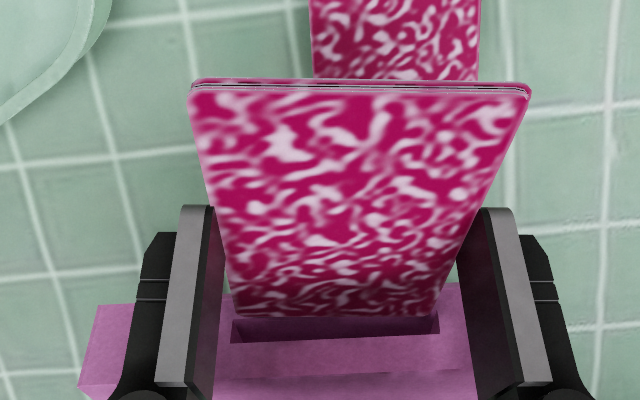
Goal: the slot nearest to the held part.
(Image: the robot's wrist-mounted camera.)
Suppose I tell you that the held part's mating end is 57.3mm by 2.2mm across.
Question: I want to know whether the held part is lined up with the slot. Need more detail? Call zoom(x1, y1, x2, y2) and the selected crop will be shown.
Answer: zoom(150, 20, 530, 400)
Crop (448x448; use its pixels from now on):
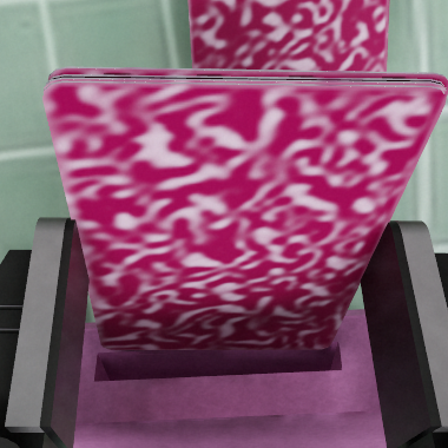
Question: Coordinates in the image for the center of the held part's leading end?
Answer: (216, 346)
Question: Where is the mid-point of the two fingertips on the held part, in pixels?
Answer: (229, 253)
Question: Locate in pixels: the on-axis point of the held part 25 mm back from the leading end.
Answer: (222, 298)
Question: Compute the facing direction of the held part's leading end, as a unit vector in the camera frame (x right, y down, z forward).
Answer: [-0.03, 0.60, 0.80]
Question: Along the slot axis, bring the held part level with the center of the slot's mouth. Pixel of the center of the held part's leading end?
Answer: (216, 353)
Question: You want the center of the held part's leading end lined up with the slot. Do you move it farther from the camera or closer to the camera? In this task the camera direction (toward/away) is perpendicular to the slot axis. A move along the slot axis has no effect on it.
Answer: closer
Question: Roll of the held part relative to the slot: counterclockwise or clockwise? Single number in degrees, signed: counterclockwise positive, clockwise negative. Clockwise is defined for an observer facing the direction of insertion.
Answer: -0.6
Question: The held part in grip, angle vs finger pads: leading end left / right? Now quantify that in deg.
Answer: 0.0°
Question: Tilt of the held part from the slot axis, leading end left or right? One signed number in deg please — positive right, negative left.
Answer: -5.1
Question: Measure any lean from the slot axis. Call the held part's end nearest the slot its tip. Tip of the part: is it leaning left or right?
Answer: Left.
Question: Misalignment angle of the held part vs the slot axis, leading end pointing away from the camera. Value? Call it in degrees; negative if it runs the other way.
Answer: 1.4
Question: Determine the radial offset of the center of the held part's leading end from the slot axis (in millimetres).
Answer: 2.2
